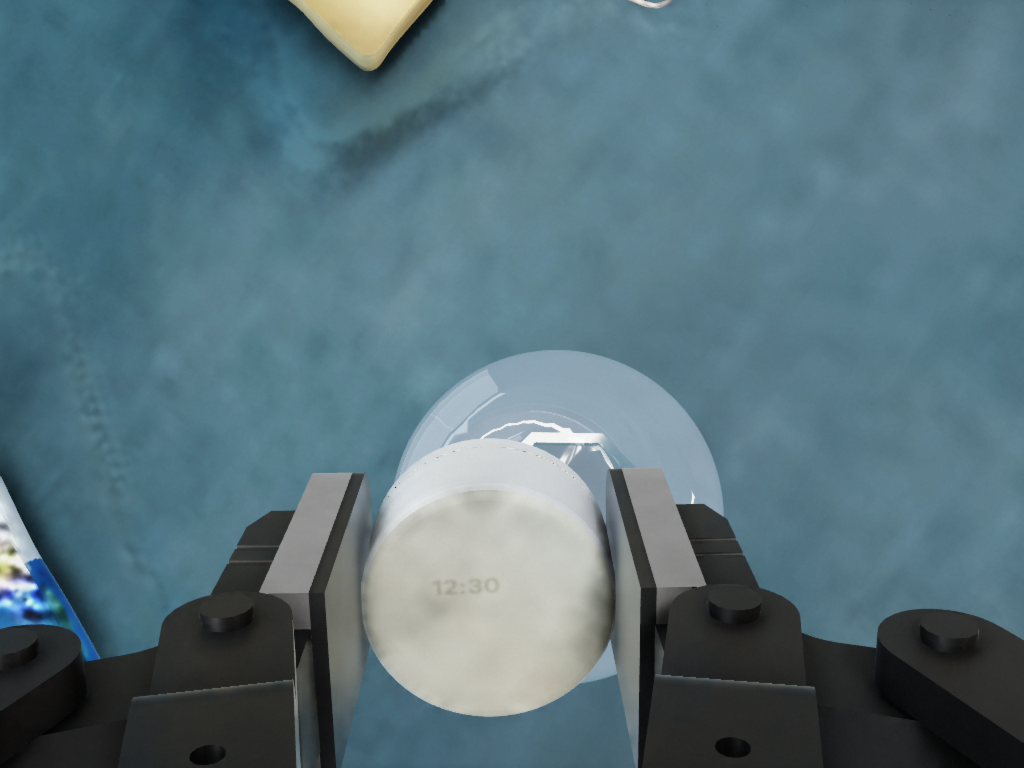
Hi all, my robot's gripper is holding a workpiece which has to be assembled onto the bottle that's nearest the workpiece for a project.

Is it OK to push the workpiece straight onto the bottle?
No. Swing the workpiece's back end 22 deg toward the top of the picture, pivoting on its leading end. Move the workpiece 10.7 mm right and 3.5 mm toward the top of the picture. Then push it straight on.
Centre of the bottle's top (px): [566, 519]
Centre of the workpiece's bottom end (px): [490, 547]
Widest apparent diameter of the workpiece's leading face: 234 px
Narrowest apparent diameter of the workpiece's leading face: 213 px
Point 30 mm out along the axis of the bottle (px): [578, 527]
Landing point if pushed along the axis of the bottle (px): [491, 543]
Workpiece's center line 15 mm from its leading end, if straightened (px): [488, 553]
